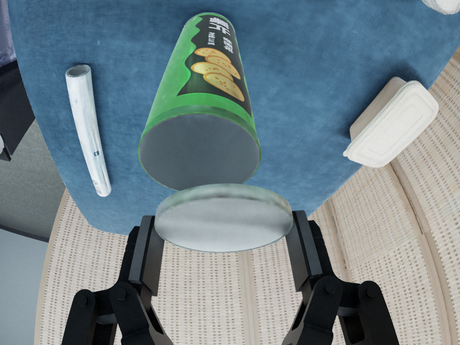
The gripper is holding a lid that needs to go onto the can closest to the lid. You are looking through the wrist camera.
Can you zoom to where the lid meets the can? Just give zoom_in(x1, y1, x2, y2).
zoom_in(70, 60, 310, 300)
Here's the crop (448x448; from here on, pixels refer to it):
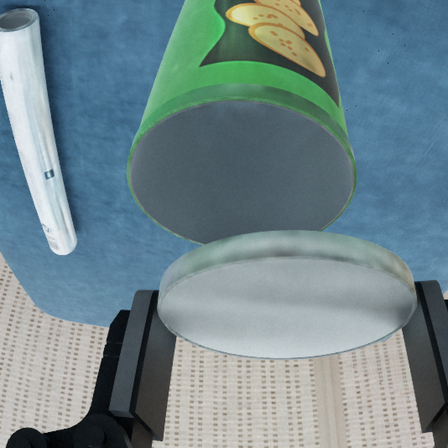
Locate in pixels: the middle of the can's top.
(240, 190)
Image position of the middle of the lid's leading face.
(287, 300)
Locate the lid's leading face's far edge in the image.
(282, 342)
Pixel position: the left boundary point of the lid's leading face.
(162, 298)
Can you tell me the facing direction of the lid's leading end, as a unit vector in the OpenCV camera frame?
[-0.04, -0.80, 0.60]
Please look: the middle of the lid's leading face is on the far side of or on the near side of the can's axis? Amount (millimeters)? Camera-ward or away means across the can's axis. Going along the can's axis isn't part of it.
12 mm to the far side
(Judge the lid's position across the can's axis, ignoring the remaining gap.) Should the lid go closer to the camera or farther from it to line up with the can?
Closer
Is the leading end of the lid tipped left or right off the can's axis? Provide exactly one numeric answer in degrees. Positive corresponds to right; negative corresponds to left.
1
